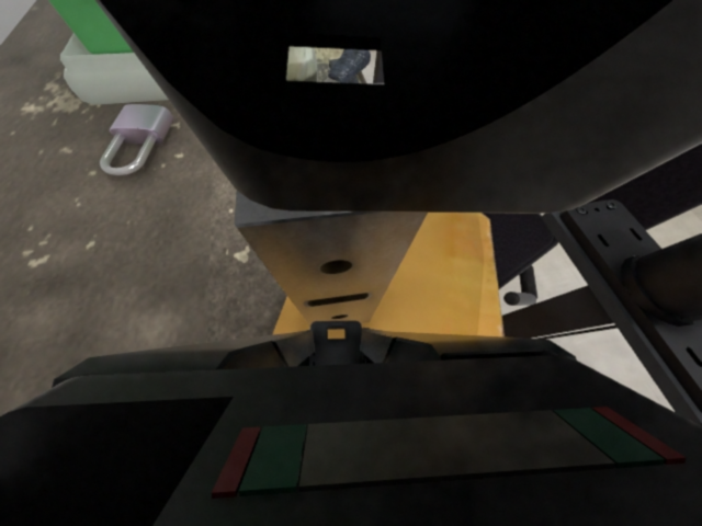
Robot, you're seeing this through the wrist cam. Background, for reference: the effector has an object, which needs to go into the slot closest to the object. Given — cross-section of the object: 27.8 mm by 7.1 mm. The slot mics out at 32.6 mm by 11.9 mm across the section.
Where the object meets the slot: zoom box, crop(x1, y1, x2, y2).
crop(250, 260, 390, 400)
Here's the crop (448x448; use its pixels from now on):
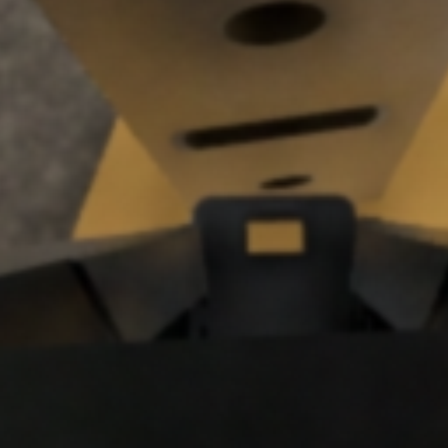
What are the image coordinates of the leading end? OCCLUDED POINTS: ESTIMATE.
(274, 194)
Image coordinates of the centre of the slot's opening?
(282, 128)
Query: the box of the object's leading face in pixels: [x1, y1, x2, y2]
[194, 190, 351, 198]
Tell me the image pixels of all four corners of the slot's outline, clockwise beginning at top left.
(178, 132), (382, 104), (375, 125), (188, 151)
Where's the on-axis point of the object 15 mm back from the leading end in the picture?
(276, 302)
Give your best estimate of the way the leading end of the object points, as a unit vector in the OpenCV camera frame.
[-0.04, -0.92, 0.38]
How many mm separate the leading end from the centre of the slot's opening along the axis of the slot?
12.2 mm
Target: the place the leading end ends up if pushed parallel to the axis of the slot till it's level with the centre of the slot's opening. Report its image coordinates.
(264, 116)
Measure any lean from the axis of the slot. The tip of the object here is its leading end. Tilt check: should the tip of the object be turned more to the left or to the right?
left
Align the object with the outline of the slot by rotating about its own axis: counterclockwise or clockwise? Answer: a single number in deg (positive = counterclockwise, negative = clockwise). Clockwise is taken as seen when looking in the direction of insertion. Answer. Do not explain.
10
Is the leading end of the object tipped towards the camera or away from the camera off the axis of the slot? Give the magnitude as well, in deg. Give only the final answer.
towards, 2°
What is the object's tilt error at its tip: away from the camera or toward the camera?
The tip is off by 2° toward the camera.
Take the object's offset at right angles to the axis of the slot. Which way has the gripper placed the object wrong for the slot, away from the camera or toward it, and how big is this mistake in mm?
Toward the camera, 8.1 mm.
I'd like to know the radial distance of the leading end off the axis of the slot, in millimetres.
8.4 mm
